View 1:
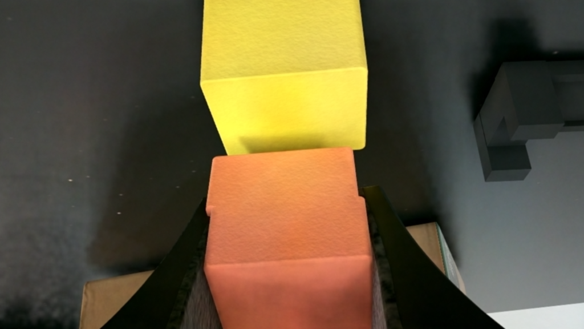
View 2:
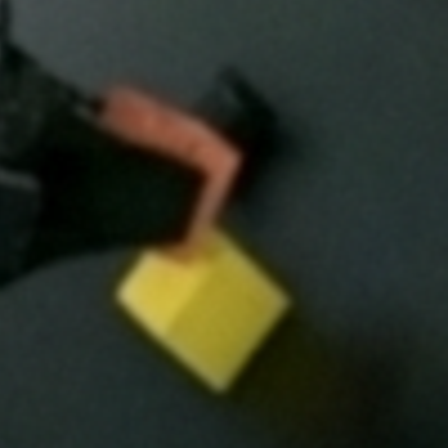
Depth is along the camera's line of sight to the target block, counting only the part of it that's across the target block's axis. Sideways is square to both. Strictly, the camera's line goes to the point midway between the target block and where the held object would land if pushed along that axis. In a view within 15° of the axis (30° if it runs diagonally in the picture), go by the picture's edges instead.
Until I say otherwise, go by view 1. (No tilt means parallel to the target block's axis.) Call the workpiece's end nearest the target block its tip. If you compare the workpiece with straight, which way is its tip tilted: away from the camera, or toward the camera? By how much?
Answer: Away from the camera, 19.0 degrees

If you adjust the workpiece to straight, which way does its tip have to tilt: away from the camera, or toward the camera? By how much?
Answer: Toward the camera, 19.0 degrees

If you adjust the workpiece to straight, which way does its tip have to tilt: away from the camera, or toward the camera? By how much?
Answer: Toward the camera, 19.0 degrees

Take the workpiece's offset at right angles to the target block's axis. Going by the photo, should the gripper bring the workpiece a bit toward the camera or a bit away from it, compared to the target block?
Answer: A bit toward the camera, 20 mm.

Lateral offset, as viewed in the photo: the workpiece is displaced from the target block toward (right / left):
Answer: Left

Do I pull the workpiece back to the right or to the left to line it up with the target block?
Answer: right
